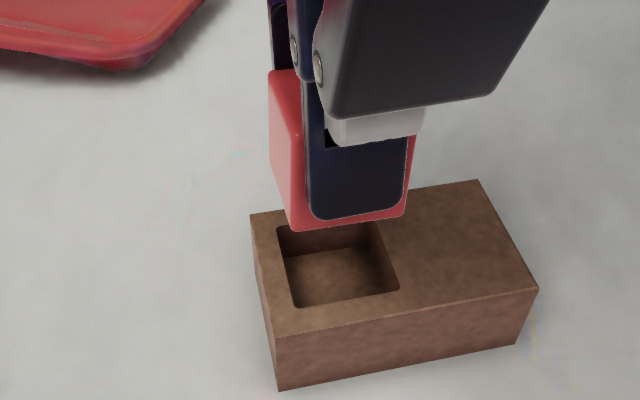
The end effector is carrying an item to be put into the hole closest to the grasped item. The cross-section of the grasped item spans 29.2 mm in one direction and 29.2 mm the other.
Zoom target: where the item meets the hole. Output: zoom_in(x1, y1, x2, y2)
zoom_in(220, 110, 500, 390)
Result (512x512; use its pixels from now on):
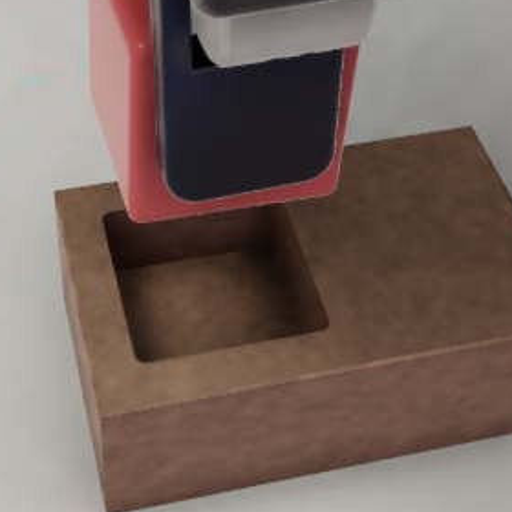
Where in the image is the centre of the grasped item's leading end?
x=207, y=144
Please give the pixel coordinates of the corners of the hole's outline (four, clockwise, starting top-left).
x=100, y=213, x=277, y=185, x=332, y=329, x=136, y=364
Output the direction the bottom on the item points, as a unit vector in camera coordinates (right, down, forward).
[-0.04, 0.75, 0.66]
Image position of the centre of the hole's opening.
x=211, y=268
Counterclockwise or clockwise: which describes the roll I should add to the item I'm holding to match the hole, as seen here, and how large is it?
Clockwise, 1.5°.
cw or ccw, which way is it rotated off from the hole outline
ccw
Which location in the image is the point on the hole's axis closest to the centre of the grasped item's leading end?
x=217, y=162
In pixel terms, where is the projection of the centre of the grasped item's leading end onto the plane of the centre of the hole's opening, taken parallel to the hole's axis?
x=202, y=251
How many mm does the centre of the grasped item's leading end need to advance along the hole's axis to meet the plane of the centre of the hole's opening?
24 mm
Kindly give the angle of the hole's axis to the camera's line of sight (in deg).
38.5
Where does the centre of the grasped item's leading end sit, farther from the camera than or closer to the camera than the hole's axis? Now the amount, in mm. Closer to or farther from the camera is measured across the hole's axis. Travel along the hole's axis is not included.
3 mm farther
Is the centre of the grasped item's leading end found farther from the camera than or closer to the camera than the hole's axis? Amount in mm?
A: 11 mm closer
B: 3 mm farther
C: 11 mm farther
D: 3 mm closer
B
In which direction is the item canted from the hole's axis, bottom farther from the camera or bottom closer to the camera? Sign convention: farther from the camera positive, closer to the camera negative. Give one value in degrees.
-5.3
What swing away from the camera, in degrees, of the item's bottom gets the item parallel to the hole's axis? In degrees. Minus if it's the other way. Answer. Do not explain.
5.3
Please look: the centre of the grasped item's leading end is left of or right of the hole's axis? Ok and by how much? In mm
2 mm left
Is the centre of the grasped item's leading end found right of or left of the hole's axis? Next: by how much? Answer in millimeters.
2 mm left
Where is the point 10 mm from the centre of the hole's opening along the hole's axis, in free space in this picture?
x=214, y=227
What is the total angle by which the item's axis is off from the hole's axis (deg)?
5.4
